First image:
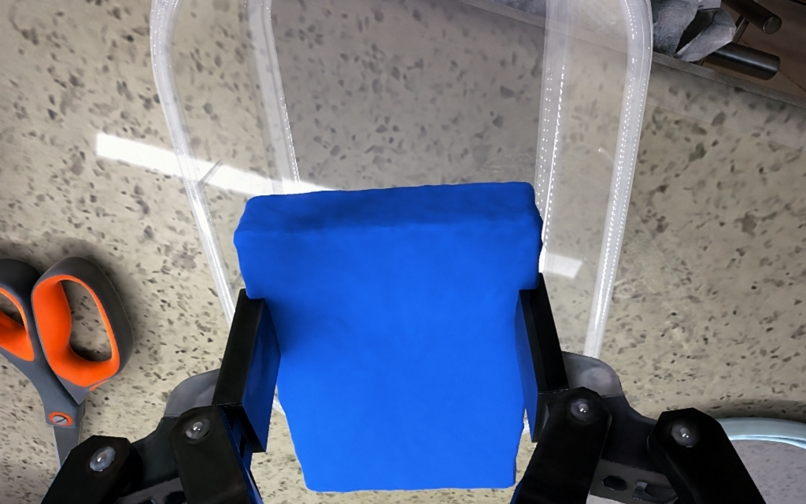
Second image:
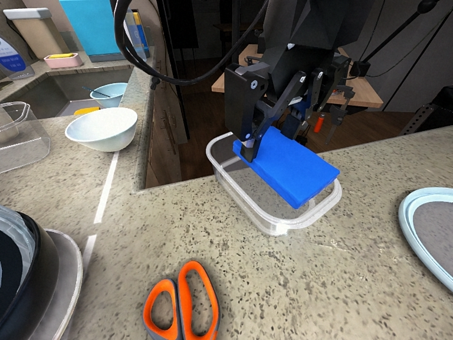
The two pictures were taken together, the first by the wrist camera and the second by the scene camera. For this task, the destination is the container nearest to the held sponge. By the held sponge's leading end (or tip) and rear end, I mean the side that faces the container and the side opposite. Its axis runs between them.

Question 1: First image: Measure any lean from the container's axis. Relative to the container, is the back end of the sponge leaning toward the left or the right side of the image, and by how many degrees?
Toward the right side, 2 degrees

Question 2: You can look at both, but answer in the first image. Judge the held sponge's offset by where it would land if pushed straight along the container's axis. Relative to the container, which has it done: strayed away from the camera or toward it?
away

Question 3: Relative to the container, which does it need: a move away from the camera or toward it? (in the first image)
toward

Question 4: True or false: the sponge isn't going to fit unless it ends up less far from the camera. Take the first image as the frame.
True

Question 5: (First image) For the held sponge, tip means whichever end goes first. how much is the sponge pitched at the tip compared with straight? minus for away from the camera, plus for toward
+2°
